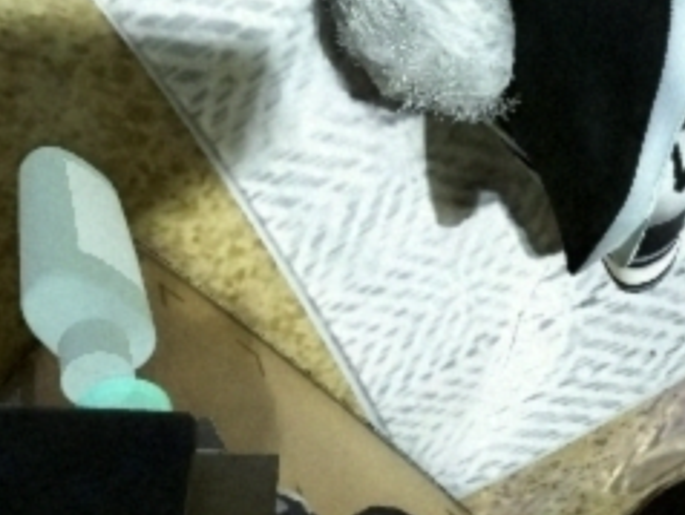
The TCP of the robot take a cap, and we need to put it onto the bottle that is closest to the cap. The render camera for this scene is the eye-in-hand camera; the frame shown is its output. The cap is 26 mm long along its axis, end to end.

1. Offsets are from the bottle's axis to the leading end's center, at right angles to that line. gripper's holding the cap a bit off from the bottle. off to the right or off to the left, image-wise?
to the right
